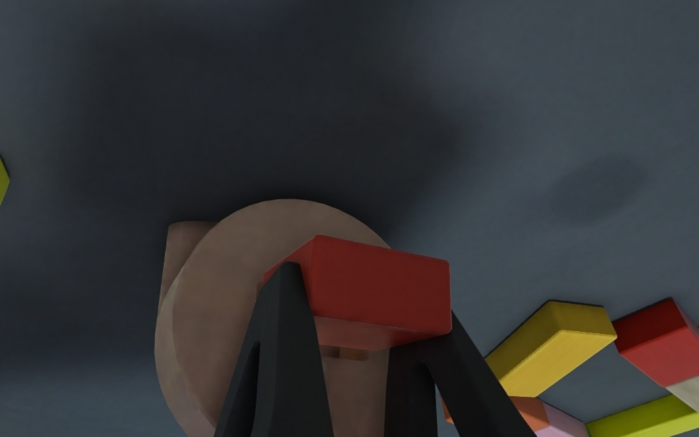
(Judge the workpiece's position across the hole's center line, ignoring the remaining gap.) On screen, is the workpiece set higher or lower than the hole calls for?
lower

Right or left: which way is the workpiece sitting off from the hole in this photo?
left

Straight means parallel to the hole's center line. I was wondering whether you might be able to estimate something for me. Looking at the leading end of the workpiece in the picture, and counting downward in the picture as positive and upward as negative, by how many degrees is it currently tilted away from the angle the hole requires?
-6°

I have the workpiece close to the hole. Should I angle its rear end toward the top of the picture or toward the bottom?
Top
